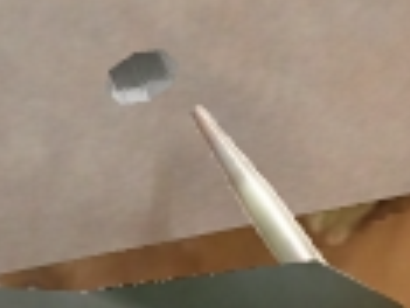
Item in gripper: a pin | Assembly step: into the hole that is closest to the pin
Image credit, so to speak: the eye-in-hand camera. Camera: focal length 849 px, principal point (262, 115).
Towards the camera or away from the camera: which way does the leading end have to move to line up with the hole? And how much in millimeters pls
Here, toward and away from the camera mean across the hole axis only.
4.2 mm towards
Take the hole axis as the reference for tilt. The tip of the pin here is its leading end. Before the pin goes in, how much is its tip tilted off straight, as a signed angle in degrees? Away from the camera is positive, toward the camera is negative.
-17°
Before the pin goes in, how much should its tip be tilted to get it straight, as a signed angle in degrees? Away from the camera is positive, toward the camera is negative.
+17°
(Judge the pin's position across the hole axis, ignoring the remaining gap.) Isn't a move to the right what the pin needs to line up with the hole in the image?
No
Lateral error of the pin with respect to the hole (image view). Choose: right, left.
Right
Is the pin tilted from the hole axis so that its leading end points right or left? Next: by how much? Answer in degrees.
10° left
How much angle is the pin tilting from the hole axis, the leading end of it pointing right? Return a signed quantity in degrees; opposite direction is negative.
-10
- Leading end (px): (193, 107)
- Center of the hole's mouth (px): (142, 77)
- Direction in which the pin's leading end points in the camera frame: [-0.56, -0.77, 0.31]
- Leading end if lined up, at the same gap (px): (152, 101)
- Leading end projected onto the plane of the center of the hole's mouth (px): (182, 83)
